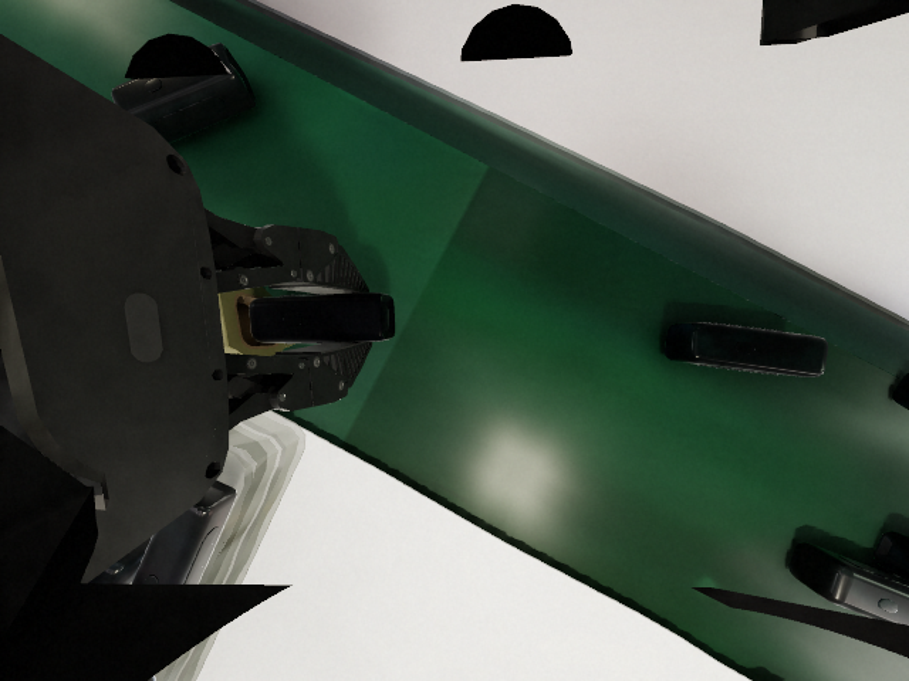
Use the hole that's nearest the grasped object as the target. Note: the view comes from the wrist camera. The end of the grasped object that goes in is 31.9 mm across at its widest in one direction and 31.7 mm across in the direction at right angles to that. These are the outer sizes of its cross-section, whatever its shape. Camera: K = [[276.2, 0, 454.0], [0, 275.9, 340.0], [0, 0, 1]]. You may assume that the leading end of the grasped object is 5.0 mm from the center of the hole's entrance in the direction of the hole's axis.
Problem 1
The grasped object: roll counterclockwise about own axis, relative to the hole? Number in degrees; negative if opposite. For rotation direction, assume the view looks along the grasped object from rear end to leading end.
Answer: 3
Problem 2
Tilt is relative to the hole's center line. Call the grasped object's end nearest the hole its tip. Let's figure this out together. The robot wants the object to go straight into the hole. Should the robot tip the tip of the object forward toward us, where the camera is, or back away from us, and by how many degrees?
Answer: Forward toward us, 10 degrees.
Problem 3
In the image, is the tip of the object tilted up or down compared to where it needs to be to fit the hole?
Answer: up
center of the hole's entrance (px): (258, 321)
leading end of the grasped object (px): (265, 320)
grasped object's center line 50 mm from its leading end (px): (327, 318)
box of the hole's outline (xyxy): [234, 293, 279, 346]
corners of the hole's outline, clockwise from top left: (234, 293), (271, 301), (279, 345), (243, 346)
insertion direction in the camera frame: [-0.99, 0.17, 0.02]
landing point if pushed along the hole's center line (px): (258, 321)
